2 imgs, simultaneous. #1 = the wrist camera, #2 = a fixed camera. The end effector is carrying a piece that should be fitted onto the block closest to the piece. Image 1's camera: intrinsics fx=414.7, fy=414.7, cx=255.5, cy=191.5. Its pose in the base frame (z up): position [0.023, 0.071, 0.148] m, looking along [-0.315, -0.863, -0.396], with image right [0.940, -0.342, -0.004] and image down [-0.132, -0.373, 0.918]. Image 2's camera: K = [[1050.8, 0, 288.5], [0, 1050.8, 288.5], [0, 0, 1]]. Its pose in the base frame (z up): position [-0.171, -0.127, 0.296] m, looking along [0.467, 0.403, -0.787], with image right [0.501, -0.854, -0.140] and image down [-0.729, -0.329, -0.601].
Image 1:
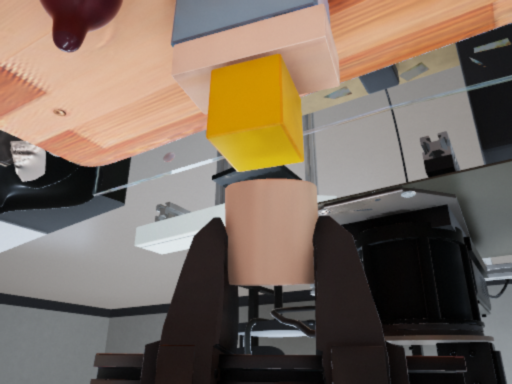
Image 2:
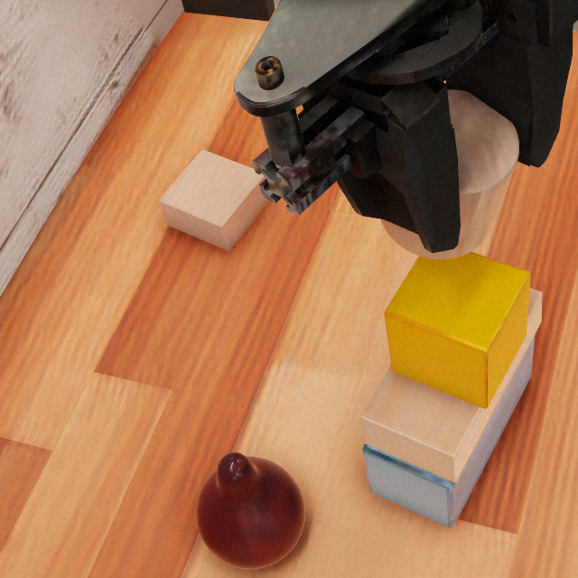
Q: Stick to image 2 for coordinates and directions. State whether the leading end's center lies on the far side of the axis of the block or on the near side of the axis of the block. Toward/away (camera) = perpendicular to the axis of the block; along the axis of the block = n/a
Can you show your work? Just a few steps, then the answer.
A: Image 2: leading end at [435, 210], block at [457, 291]
Image 1: leading end at [270, 187], block at [257, 151]
Let g be the gap along the axis, d the offset away from image 2's camera, and s the offset to the right in image 2
s ≈ -4.8 mm
In image 2 it looks 20.7 mm out along the axis: 0.6 g + 0.8 d + 0.01 s = 20.7
In image 1 it looks 11.6 mm out along the axis: 0.88 g - 0.35 d + 0.33 s = 11.6
Solving: g = 19.5 mm, d = 11.3 mm
Answer: far side
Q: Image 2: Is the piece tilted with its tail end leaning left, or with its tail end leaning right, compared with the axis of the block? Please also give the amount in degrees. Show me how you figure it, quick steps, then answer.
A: Leading end at [435, 210]
30 mm back along its center line: [455, 139]
If it were straight, that would be at [431, 123]
The difference has a component of 23.3 px right
At about 4.43 px/mm, that's 23.3 / 4.43 = 5.3 mm
Its tail end leans asin(5.3 / 30) = 10° that way, so its leading end points left
Answer: right, 10 degrees
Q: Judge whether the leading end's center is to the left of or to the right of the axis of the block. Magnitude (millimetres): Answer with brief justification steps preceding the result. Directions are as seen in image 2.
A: Leading end at [435, 210], block at [457, 291]
Gap along the axis ≈ 19.6 mm
Pushed straight on, it lands at [438, 258]
Its miss has a component of 18.3 px left
Scale that way ≈ 3.84 px/mm
Offset = 18.3 / 3.84 = 4.8 mm
Answer: left, 4.8 mm
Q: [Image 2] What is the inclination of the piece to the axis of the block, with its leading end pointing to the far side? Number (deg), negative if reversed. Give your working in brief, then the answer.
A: Leading end at [435, 210]
30 mm back along its center line: [455, 139]
If it were straight, that would be at [431, 123]
The difference has a component of 14.4 px to the near side
At about 3.1 px/mm, that's 14.4 / 3.1 = 4.6 mm
Its tail end leans asin(4.6 / 30) = 9° that way, so its leading end points to the far side
Answer: +9
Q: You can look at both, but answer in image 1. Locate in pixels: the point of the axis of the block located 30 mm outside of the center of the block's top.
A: [257, 229]
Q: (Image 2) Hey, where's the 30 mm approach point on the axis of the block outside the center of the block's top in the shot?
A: [455, 215]
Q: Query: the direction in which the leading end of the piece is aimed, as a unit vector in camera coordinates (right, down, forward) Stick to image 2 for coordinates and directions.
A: [-0.03, 0.47, 0.88]
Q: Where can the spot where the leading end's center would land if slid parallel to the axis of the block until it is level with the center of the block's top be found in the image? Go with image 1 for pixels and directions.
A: [270, 134]
